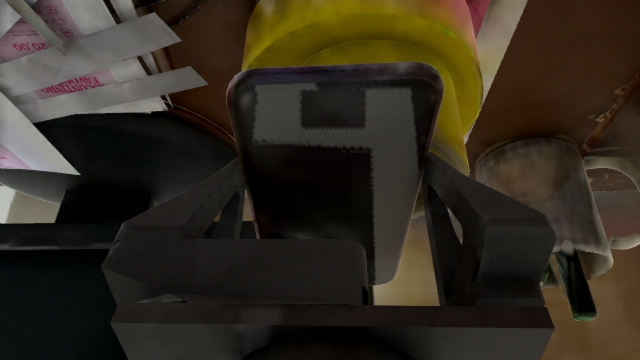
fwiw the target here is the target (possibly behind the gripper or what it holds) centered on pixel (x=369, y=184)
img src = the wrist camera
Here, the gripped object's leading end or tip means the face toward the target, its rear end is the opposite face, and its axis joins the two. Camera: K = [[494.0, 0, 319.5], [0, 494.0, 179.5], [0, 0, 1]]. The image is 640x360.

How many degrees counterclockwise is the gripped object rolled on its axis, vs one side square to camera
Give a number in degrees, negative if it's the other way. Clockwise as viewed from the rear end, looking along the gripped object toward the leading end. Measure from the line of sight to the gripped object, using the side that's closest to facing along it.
0
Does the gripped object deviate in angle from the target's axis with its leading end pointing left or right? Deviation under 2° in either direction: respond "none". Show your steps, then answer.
Leading end at (333, 196)
10 mm back along its center line: (333, 214)
If it were straight, that would be at (333, 215)
The difference has a component of 0.2 px right
At about 2.17 px/mm, that's 0.2 / 2.17 = 0.1 mm
Its rear end leans asin(0.1 / 10) = 1° that way, so its leading end points left
Answer: none
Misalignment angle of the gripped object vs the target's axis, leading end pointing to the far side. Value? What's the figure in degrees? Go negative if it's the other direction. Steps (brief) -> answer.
If it were straight, the gripped object would be seen about 61° from end-on
It's seen about 54° from end-on
Its rear end leans 61 - 54 = 7° to the near side, so its leading end points to the far side
Answer: 7
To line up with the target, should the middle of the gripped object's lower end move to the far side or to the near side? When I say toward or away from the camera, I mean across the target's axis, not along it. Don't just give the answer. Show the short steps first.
Leading end at (333, 196), target at (369, 184)
Gap along the axis ≈ 10.1 mm
Pushed straight on, it lands at (333, 178)
Its miss has a component of 6.4 px to the near side
Scale that way ≈ 1.05 px/mm
Offset = 6.4 / 1.05 = 6.1 mm
Answer: far side
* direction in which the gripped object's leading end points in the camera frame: [0.02, -0.78, 0.62]
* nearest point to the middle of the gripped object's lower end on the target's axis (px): (369, 202)
